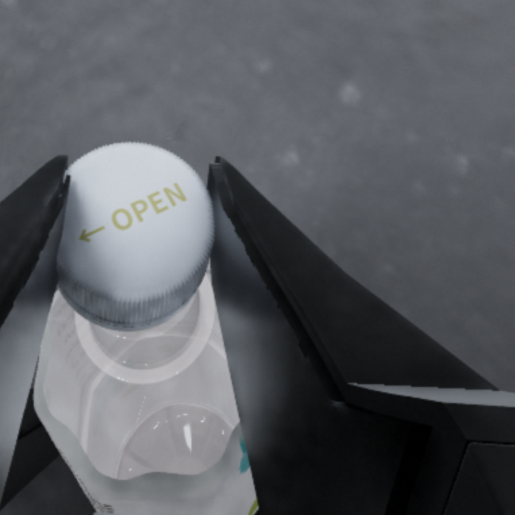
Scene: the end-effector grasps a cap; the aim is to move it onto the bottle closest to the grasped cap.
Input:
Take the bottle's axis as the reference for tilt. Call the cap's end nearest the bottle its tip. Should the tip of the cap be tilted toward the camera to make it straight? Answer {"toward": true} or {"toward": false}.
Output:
{"toward": true}
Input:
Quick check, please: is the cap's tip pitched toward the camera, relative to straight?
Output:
No
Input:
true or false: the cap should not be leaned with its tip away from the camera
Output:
true
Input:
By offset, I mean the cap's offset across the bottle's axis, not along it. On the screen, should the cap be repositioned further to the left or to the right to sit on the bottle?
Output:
It should be repositioned further to the right.
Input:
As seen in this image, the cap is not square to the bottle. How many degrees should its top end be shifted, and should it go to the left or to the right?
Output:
8 degrees, to the left
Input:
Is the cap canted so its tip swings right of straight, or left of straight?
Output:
Left
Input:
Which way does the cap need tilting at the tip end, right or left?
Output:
Right
